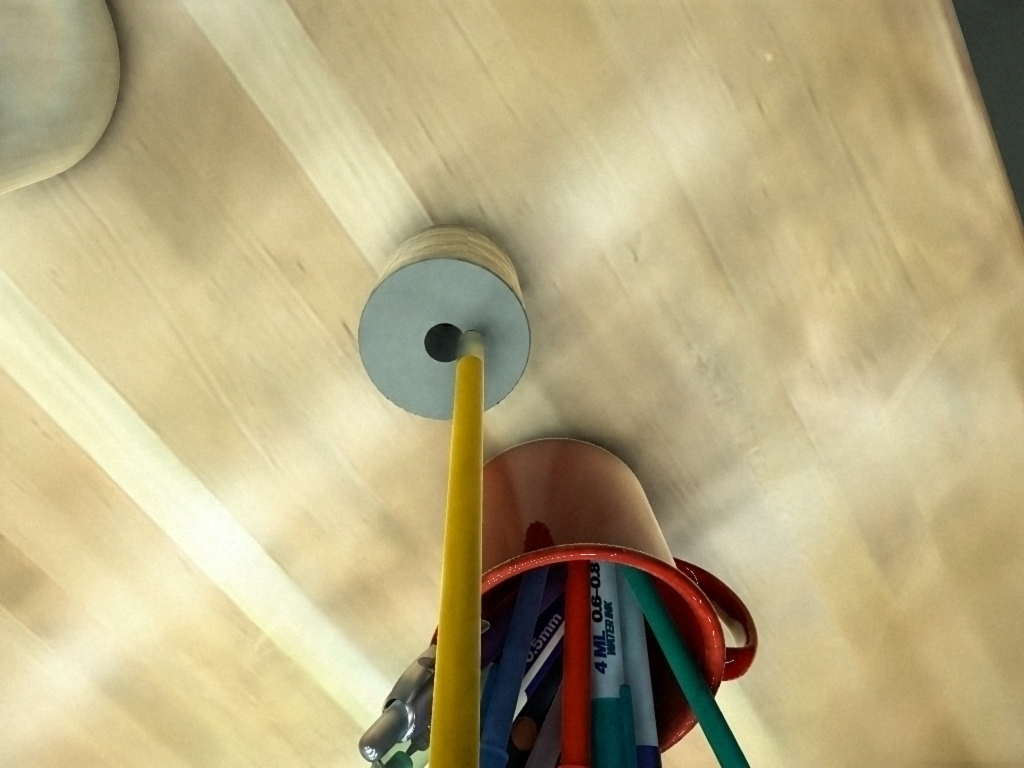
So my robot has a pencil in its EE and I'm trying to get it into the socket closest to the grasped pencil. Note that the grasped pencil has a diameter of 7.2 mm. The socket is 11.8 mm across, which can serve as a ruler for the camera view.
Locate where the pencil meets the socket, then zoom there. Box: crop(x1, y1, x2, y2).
crop(410, 280, 550, 420)
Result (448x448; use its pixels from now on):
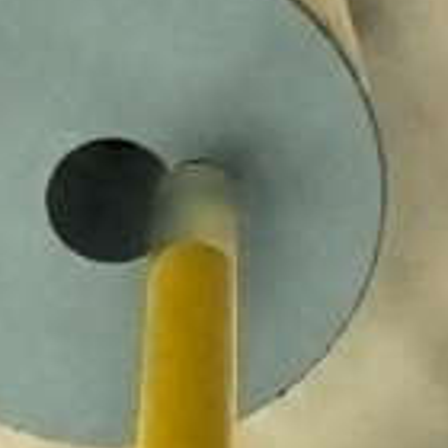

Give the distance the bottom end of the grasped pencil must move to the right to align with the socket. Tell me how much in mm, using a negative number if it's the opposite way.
-7

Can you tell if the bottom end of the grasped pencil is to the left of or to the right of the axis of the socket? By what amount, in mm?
Right, 7 mm

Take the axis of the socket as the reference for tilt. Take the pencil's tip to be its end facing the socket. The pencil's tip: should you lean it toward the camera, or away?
away

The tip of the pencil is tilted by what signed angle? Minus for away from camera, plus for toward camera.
+12°

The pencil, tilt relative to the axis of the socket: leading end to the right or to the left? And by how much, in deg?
Right, 1°

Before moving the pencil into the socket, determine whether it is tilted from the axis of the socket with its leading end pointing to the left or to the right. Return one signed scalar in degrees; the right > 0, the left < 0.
+1

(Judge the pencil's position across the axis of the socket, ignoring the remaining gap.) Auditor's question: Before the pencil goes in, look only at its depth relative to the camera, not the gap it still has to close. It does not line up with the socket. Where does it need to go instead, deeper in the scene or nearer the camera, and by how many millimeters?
Deeper in the scene, 3 mm

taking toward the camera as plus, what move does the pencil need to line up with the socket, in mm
-3 mm

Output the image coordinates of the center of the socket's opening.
[112, 201]

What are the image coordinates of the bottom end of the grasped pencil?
[197, 186]

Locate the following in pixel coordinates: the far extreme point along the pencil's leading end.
[195, 216]

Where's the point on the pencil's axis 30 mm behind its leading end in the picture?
[188, 384]

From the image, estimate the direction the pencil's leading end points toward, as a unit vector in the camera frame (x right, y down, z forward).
[-0.03, -0.56, 0.83]

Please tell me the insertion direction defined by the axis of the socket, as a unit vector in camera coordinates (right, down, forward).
[-0.06, -0.38, 0.92]

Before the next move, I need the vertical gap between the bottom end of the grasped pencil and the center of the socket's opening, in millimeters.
3 mm

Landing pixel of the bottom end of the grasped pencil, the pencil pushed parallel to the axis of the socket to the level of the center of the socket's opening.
[197, 174]

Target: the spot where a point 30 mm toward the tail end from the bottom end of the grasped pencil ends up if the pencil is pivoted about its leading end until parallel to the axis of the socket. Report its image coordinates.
[198, 313]
